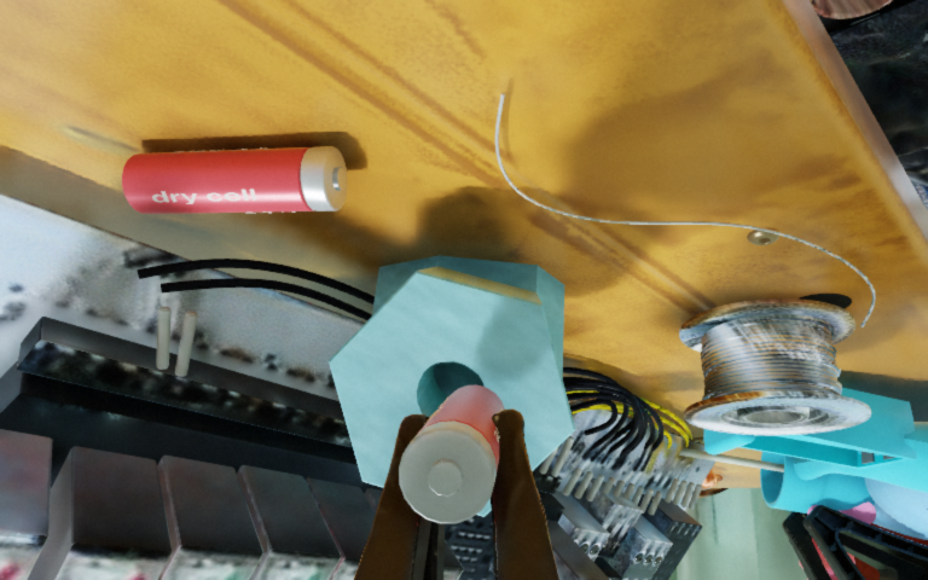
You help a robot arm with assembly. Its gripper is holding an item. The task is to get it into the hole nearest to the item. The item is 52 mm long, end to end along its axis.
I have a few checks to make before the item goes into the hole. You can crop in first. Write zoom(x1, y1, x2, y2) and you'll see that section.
zoom(350, 330, 600, 580)
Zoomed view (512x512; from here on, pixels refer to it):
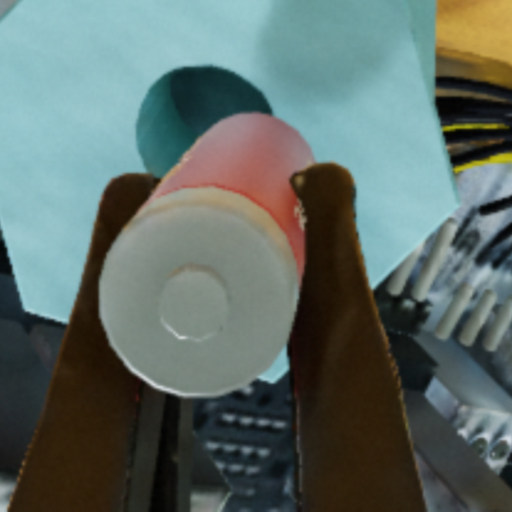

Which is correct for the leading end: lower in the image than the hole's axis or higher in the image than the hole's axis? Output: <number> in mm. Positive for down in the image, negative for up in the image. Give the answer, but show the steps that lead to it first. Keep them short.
Leading end at x=253, y=176, hole at x=204, y=134
Gap along the axis ≈ 5.5 mm
Pushed straight in, it lands at x=256, y=164
Its miss has a component of 29.0 px down in the image
Scale that way ≈ 8.64 px/mm
Offset = 29.0 / 8.64 = 3.4 mm
Final answer: +3.4

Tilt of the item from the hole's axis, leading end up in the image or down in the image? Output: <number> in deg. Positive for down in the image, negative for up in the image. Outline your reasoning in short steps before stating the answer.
Leading end at x=253, y=176
50 mm back along its center line: x=195, y=298
If it were straight, that would be at x=210, y=356
The difference has a component of 56.4 px up in the image
At about 13.64 px/mm, that's 56.4 / 13.64 = 4.1 mm
Its back end leans asin(4.1 / 50) = 5° that way, so its leading end points down in the image
Final answer: +5

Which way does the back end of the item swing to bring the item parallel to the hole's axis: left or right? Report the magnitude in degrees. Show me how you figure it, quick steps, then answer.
Leading end at x=253, y=176
50 mm back along its center line: x=195, y=298
If it were straight, that would be at x=210, y=356
The difference has a component of 14.4 px left
At about 13.87 px/mm, that's 14.4 / 13.87 = 1.0 mm
Its back end leans asin(1.0 / 50) = 1° that way, so its leading end points right
Final answer: right, 1 deg

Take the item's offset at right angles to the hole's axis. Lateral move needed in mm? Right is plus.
-6.0 mm

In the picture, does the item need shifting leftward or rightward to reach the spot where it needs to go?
It needs shifting leftward.

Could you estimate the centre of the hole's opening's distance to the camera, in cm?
15.1 cm

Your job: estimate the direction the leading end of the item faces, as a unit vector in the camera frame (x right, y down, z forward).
[0.10, 0.02, 0.99]

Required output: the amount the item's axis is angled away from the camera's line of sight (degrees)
11 deg

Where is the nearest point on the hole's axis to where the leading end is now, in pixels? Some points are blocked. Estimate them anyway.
x=199, y=145
